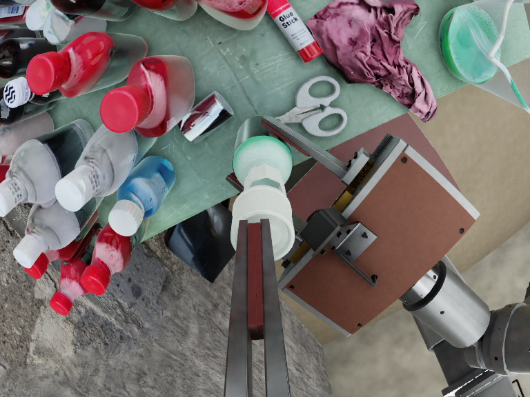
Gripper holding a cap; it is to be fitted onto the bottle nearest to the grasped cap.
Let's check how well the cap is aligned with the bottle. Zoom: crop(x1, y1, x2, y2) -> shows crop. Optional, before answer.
crop(200, 150, 310, 260)
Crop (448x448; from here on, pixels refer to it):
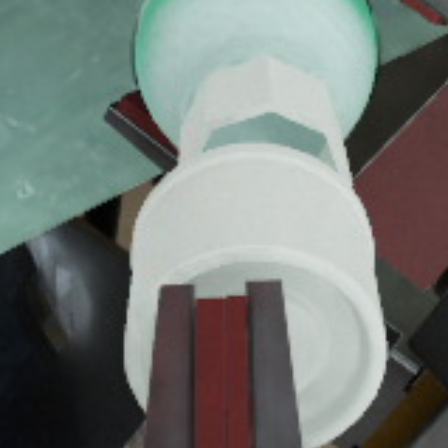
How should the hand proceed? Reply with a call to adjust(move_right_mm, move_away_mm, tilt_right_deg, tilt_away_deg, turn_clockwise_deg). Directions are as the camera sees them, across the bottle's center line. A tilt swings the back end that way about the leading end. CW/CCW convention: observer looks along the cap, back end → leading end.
adjust(2.5, 2.0, 1, 4, 0)
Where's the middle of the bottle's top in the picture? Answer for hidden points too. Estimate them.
(265, 181)
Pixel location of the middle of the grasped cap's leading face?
(252, 247)
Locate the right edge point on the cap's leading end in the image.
(371, 240)
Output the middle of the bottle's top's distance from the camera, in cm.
16.1 cm
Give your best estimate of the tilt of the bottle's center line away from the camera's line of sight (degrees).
30°
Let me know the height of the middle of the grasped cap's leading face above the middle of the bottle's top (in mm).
20.7 mm
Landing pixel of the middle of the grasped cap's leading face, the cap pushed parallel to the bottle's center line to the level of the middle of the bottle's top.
(248, 170)
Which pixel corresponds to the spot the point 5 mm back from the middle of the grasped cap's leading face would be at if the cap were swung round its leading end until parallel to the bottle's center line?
(253, 269)
